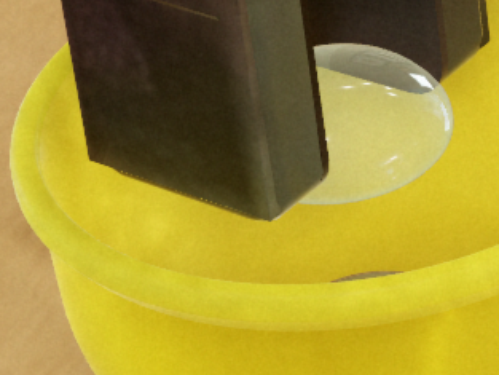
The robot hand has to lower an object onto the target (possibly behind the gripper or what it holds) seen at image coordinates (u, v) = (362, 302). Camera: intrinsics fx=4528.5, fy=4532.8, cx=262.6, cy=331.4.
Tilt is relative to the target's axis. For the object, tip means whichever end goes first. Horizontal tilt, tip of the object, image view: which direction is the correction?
Right
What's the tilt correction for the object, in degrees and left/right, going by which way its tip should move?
3° right
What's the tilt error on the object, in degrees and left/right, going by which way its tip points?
3° left
